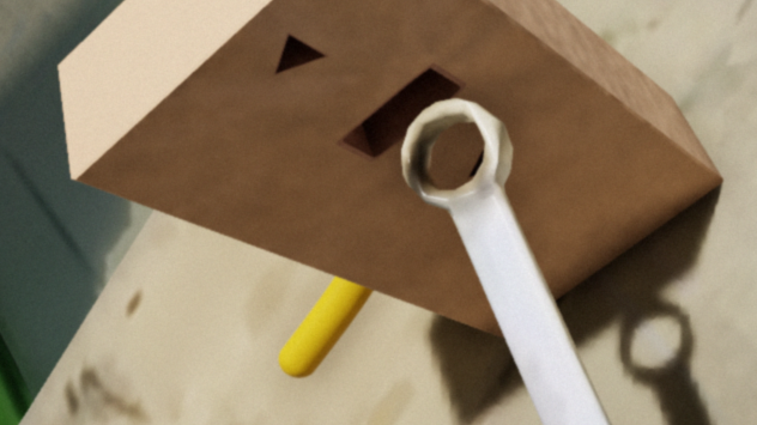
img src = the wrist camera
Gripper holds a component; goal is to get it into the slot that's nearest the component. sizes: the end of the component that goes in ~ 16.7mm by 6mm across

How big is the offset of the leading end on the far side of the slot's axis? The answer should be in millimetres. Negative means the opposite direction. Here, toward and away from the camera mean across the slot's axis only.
-2.2
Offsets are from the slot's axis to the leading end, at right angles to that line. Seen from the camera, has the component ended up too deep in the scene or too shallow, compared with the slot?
Too shallow
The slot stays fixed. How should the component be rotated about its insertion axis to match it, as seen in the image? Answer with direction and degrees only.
counterclockwise 7 degrees
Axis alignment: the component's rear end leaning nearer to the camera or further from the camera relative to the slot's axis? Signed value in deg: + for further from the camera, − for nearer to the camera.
16
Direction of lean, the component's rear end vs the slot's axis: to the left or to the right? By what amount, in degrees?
Right, 1 deg
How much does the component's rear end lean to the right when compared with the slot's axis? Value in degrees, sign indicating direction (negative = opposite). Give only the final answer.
1
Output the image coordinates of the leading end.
(436, 109)
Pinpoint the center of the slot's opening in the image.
(401, 114)
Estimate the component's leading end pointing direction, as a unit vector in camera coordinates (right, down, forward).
[-0.39, -0.84, 0.38]
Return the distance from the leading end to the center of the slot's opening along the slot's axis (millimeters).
3.6 mm
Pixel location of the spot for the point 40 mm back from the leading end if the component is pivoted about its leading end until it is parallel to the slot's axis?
(528, 326)
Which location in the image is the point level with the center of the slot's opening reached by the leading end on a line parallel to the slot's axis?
(429, 93)
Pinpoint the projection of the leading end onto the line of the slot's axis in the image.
(408, 130)
